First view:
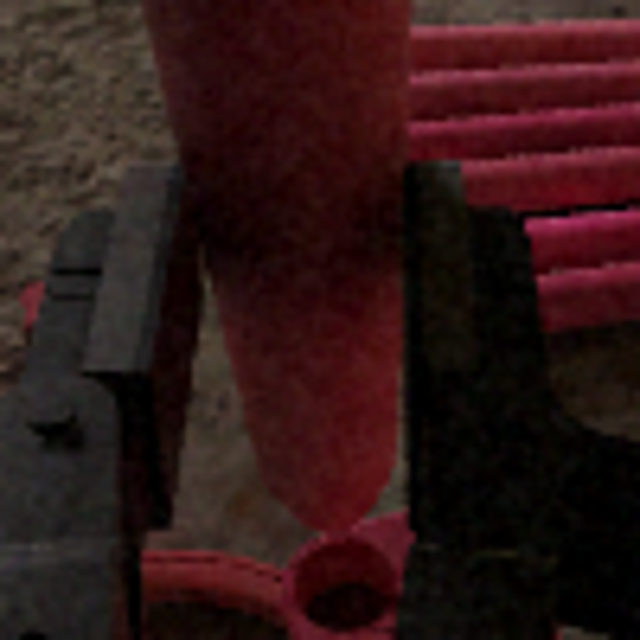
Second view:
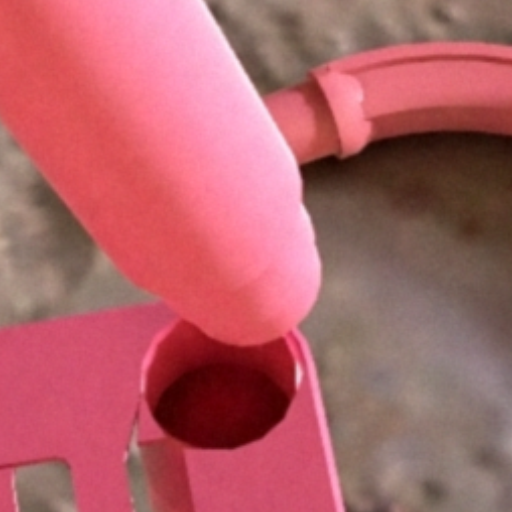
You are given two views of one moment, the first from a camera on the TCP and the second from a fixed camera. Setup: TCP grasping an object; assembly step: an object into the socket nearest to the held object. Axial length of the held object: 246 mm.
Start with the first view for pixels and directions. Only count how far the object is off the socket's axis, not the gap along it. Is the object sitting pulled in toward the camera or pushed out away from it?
Pushed out away from the camera, 5.1 mm.
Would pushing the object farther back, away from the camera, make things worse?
Yes
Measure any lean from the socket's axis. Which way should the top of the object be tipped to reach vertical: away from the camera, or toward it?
away
